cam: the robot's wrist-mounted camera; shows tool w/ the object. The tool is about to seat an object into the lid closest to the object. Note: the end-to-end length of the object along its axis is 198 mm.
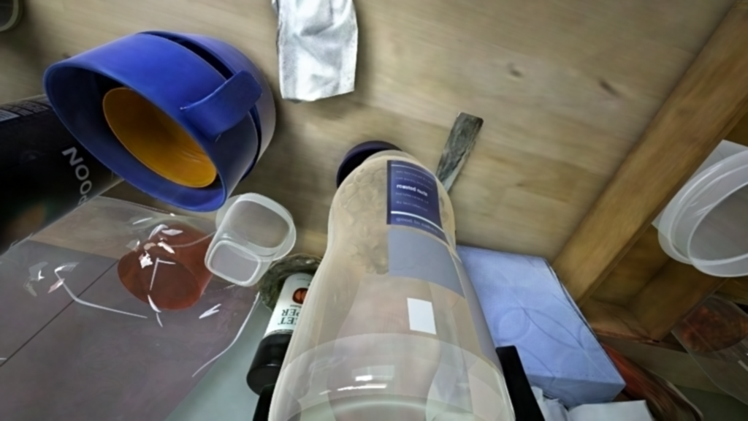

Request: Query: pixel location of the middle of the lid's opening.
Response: (375, 184)

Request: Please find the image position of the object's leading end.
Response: (391, 184)

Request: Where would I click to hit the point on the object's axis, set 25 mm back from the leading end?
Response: (391, 199)

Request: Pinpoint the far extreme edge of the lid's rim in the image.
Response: (374, 216)

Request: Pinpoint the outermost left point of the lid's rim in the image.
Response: (338, 182)

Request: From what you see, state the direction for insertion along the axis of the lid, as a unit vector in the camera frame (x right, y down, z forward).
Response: [0.04, -0.51, 0.86]

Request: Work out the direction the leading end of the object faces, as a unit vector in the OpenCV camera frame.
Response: [0.04, -0.51, 0.86]

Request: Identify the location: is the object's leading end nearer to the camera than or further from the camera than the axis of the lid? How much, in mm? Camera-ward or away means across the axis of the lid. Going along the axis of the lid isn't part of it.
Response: nearer, 1 mm
